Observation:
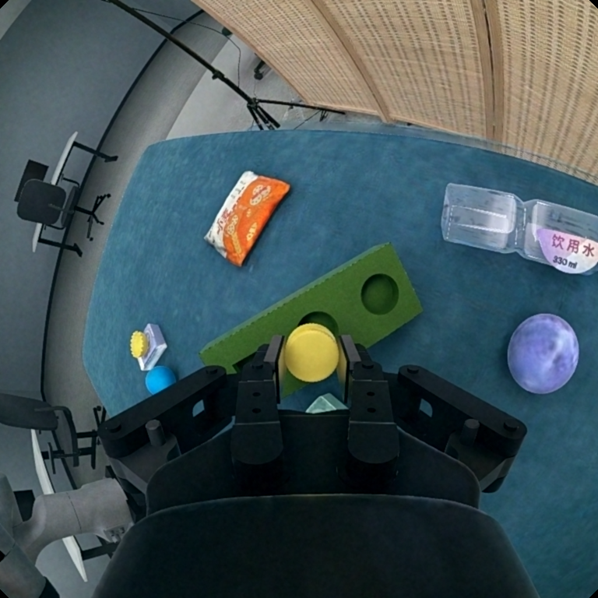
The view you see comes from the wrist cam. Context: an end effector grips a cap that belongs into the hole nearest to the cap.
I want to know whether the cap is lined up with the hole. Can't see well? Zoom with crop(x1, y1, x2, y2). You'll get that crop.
crop(210, 270, 350, 410)
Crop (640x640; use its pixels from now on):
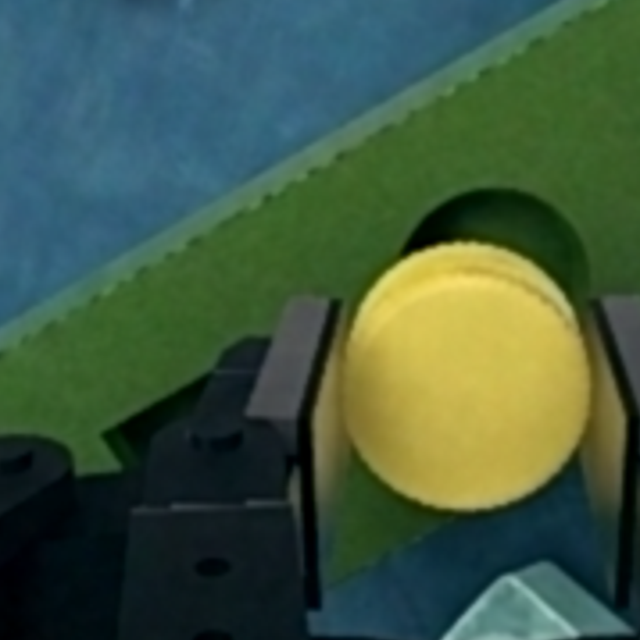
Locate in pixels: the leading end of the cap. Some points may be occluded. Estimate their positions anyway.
[465, 355]
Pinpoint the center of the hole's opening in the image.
[493, 285]
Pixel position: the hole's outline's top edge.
[494, 187]
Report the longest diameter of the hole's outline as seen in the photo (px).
198 px
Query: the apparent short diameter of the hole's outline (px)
189 px
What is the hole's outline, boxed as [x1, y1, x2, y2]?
[394, 187, 590, 380]
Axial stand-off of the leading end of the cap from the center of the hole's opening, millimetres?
34.1 mm
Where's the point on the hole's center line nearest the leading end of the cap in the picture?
[538, 335]
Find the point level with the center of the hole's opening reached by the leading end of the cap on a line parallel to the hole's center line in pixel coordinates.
[432, 301]
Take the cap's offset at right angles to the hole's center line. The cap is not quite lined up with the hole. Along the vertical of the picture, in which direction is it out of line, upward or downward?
Downward
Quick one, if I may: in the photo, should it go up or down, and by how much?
Up, 2.4 mm
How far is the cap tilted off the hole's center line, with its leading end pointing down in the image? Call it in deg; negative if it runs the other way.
0
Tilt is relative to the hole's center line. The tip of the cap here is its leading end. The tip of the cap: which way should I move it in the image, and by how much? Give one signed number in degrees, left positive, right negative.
8°
